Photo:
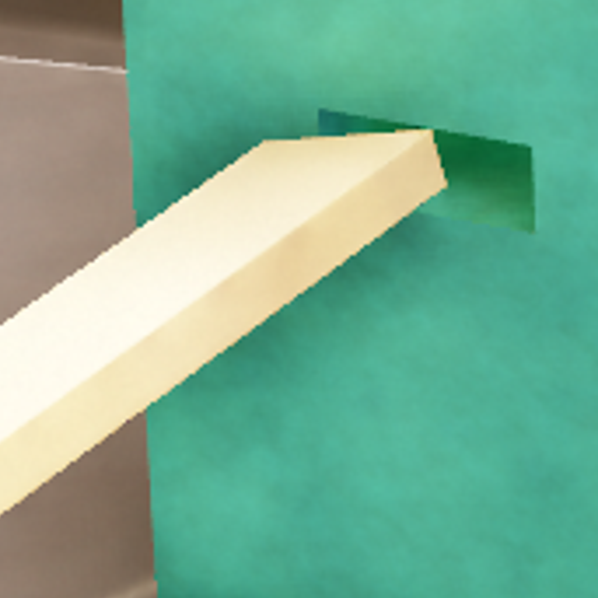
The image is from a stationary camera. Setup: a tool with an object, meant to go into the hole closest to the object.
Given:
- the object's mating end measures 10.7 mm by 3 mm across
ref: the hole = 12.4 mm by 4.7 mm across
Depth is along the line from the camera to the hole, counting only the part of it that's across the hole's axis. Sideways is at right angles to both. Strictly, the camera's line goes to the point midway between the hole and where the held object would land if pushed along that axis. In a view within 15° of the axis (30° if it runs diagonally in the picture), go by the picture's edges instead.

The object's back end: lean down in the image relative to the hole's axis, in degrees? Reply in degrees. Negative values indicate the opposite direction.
0
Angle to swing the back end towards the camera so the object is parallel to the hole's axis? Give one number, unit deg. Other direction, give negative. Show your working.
Leading end at [358, 161]
30 mm back along its center line: [37, 389]
If it were straight, that would be at [43, 378]
The difference has a component of 10.5 px farther from the camera
At about 16.24 px/mm, that's 10.5 / 16.24 = 0.6 mm
Its back end leans asin(0.6 / 30) = 1° that way, so its leading end points closer to the camera
=> 1
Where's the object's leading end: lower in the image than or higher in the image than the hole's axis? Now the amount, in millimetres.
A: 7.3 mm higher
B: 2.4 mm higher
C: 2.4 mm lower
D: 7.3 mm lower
B
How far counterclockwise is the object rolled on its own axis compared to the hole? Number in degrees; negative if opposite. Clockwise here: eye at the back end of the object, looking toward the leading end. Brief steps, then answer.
Across its leading end, its midline runs from [350, 132] to [366, 189]
Matched to the hole, that would run from [356, 133] to [359, 188]
So it's rolled about 14° counterclockwise
=> 14
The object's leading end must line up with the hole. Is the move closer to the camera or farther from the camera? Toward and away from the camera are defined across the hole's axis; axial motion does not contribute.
closer
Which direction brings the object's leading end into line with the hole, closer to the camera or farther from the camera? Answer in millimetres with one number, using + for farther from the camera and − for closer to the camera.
-1.4
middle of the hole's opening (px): [426, 170]
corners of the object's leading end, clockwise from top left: [264, 141], [437, 124], [453, 181], [280, 196]
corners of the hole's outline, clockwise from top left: [317, 108], [533, 146], [535, 233], [321, 195]
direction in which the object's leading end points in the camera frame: [0.50, -0.45, 0.74]
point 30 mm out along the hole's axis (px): [116, 388]
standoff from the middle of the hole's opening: 2.4 mm
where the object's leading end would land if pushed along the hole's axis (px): [381, 144]
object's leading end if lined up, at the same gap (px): [402, 187]
